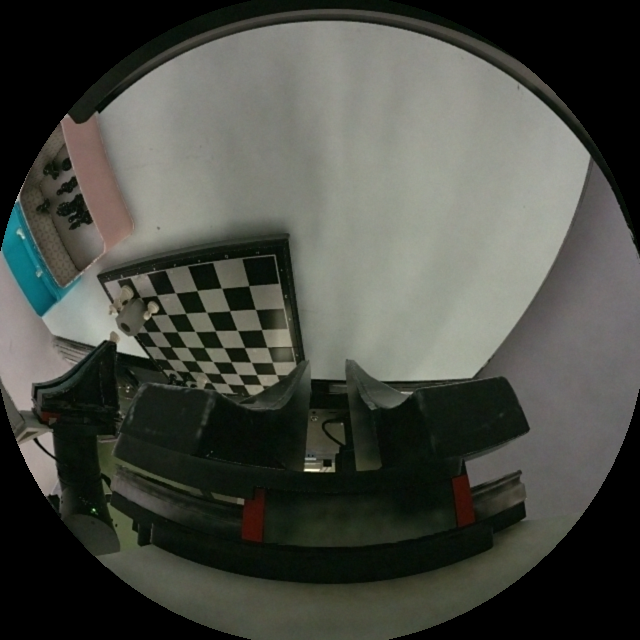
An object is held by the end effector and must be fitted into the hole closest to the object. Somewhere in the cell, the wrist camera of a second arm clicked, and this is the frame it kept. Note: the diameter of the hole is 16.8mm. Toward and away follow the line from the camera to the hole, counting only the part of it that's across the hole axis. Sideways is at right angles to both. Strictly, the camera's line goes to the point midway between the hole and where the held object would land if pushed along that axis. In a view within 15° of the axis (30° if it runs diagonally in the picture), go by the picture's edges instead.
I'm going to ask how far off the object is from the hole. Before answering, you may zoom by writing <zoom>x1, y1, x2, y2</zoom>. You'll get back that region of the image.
<zoom>80, 290, 180, 390</zoom>
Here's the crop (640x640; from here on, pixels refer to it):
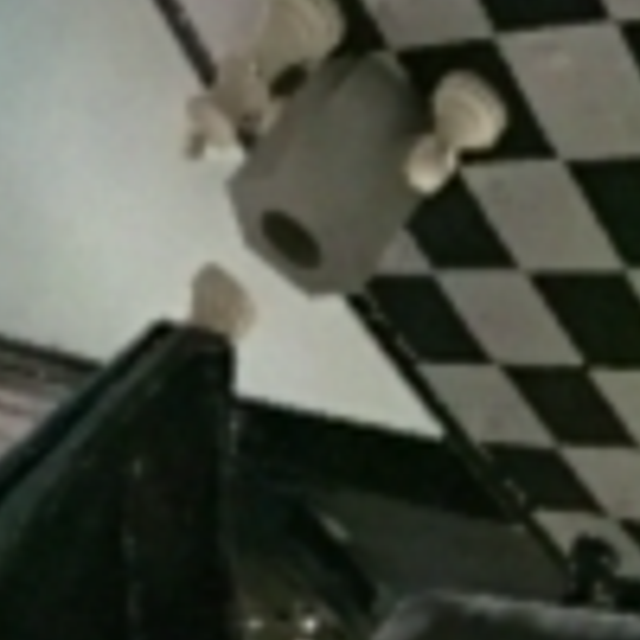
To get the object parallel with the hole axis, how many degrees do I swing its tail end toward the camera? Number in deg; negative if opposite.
4.3
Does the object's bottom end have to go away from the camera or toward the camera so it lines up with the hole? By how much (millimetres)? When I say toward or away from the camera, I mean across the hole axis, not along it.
Unclear from this view: somewhere between 5.0 mm toward and 8.0 mm away. A closer look or another angle would help.
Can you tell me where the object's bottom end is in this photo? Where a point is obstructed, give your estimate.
(231, 293)
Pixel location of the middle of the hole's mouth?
(290, 240)
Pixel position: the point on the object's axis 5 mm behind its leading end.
(216, 311)
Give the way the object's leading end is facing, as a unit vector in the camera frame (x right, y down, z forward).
[0.12, -0.63, 0.77]
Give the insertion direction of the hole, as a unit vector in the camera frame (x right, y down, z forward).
[0.00, -0.67, 0.74]
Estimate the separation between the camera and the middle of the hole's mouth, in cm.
32.2 cm
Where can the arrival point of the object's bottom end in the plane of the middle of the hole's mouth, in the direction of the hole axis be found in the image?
(276, 227)
